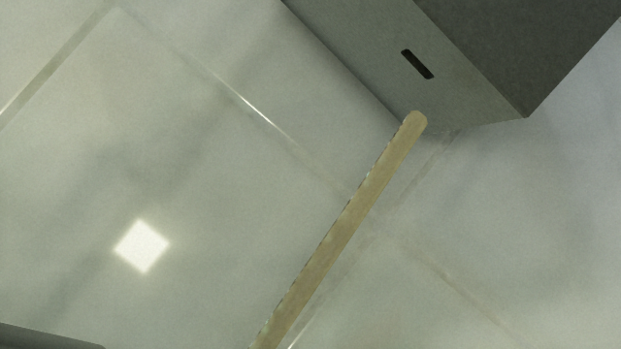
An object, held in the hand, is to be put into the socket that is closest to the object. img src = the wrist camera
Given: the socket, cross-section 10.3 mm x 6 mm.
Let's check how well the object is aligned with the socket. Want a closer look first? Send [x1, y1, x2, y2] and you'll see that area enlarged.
[320, 0, 570, 250]
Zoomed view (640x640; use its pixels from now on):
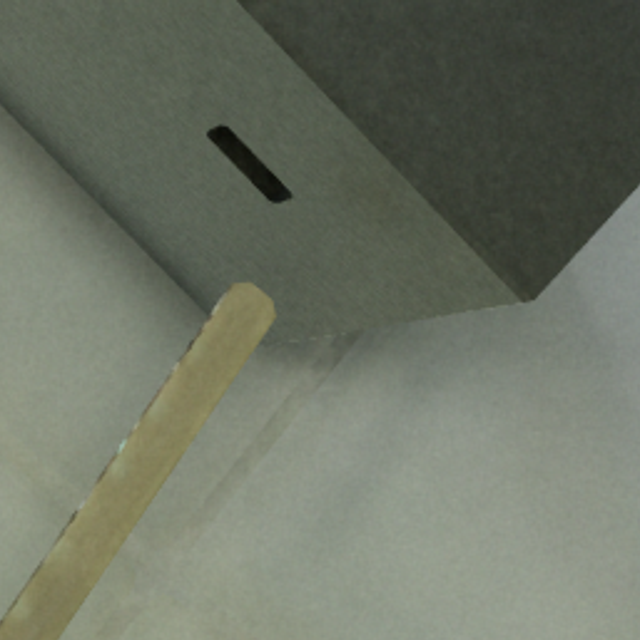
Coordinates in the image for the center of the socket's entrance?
[249, 164]
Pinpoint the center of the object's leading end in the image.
[259, 291]
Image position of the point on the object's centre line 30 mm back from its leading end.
[87, 541]
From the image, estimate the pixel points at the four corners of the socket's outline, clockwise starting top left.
[204, 133], [223, 121], [295, 196], [274, 205]
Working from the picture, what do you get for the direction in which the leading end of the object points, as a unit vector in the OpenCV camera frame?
[0.57, -0.81, 0.14]
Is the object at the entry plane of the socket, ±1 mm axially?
No
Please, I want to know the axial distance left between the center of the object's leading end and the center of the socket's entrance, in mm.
9 mm
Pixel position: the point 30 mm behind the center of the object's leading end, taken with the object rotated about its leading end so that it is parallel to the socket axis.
[50, 512]
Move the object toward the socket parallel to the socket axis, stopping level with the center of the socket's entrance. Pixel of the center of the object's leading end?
[320, 226]
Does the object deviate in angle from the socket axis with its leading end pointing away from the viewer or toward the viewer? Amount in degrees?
Away, 1°
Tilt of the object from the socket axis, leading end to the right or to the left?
Left
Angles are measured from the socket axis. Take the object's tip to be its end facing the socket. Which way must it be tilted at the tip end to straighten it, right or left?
right
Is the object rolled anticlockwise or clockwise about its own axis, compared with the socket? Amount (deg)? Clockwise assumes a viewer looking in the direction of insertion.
Clockwise, 5°
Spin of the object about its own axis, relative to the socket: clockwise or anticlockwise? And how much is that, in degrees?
Clockwise, 5°
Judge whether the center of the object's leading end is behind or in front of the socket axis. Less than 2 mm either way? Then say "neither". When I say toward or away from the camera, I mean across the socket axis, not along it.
neither
